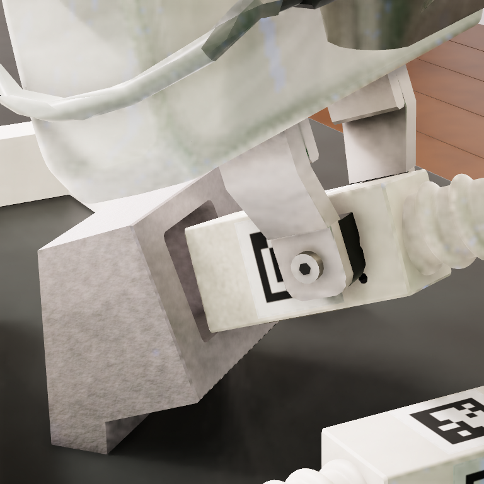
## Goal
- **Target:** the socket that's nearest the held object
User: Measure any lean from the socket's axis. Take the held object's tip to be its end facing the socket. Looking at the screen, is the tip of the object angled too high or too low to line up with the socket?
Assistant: Too high

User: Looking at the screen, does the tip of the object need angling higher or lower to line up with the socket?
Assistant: Lower

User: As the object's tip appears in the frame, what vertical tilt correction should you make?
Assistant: Tip tilted down

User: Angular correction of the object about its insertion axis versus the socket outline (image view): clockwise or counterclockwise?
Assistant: counterclockwise

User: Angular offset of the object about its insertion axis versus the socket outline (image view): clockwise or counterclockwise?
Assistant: clockwise

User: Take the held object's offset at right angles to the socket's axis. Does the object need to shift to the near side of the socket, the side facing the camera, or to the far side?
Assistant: near

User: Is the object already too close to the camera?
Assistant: No

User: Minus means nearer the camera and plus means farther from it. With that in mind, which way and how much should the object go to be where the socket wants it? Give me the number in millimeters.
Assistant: -2.3 mm

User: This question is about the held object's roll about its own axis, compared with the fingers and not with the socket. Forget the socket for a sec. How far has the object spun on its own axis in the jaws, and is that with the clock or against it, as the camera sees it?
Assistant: 8 degrees with the clock

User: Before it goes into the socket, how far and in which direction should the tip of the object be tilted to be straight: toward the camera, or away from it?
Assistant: 3° toward the camera

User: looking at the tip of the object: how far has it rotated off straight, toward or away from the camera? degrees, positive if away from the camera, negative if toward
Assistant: +3°

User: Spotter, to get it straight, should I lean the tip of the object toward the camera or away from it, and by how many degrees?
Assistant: Toward the camera, 3°

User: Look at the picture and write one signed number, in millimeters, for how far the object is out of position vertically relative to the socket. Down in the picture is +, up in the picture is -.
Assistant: +1.5 mm

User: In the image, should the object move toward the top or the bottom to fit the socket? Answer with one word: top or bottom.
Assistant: top
